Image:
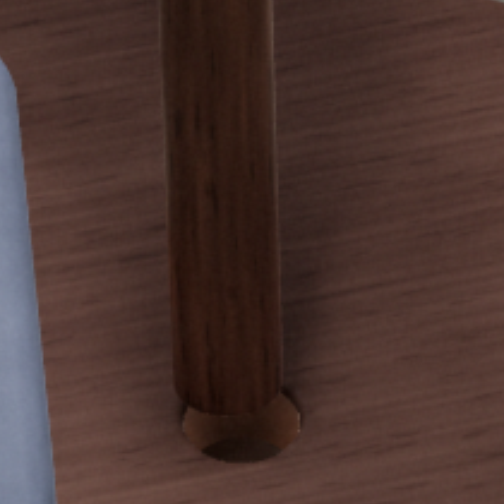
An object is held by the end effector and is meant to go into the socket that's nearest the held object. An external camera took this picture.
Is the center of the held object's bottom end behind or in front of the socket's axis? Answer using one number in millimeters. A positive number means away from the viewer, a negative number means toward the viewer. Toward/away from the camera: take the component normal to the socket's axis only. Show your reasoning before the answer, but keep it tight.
Leading end at [228, 386], socket at [241, 417]
Gap along the axis ≈ 3.9 mm
Pushed straight in, it lands at [228, 411]
Its miss has a component of 6.2 px away from the viewer
Scale that way ≈ 6.68 px/mm
Offset = 6.2 / 6.68 = 0.9 mm
Final answer: 0.9
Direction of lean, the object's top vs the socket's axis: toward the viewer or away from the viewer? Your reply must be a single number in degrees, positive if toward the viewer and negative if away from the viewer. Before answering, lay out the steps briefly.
If it were straight, the object would be seen about 44° from end-on
It's seen about 54° from end-on
Its top leans 54 - 44 = 10° away from the viewer, so its leading end points toward the viewer
Final answer: -10
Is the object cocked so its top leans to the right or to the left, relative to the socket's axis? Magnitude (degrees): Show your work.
Leading end at [228, 386]
30 mm back along its center line: [220, 158]
If it were straight, that would be at [226, 190]
The difference has a component of 6.6 px to the left
At about 9.43 px/mm, that's 6.6 / 9.43 = 0.7 mm
Its top leans asin(0.7 / 30) = 1° that way, so its leading end points to the right
Final answer: left, 1 degree
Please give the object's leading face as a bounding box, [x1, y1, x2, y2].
[173, 353, 283, 419]
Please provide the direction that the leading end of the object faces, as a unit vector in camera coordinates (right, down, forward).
[0.01, 0.77, 0.64]
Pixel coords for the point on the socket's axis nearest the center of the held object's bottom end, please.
[241, 392]
